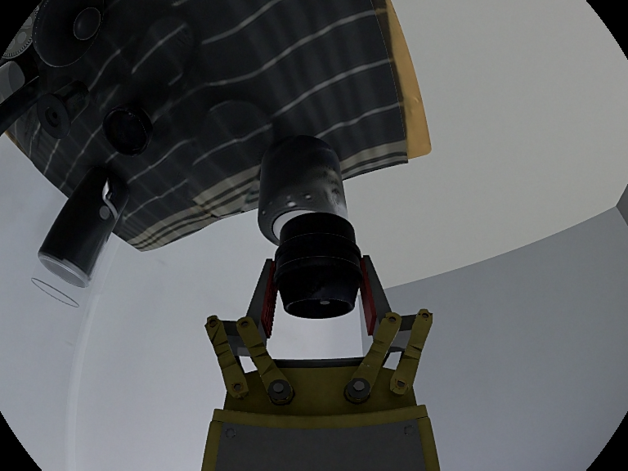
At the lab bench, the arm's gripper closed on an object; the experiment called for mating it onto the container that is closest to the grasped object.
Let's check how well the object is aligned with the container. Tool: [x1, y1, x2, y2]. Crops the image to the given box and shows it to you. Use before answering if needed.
[240, 140, 430, 330]
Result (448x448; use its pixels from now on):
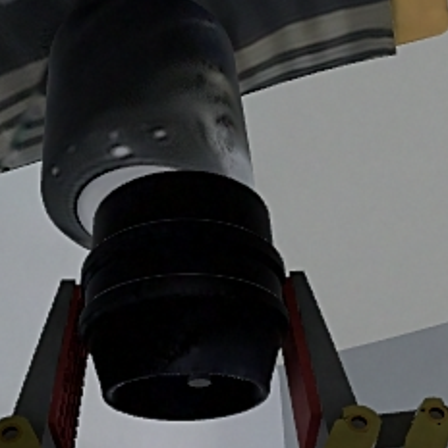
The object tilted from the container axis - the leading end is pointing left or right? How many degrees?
left, 0.6°
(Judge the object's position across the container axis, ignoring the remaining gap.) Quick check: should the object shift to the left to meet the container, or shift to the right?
It should shift to the left.
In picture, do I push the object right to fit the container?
No
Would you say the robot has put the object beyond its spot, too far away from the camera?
No
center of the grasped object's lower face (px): (181, 225)
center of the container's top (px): (147, 213)
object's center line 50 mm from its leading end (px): (185, 364)
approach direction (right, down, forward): [0.00, -0.81, 0.59]
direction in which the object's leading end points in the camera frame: [-0.01, -0.82, 0.57]
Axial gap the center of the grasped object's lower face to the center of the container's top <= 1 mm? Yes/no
no
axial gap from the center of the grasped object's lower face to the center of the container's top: 9.4 mm
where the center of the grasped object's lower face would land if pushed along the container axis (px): (181, 203)
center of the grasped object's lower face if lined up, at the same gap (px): (147, 235)
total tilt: 1.5°
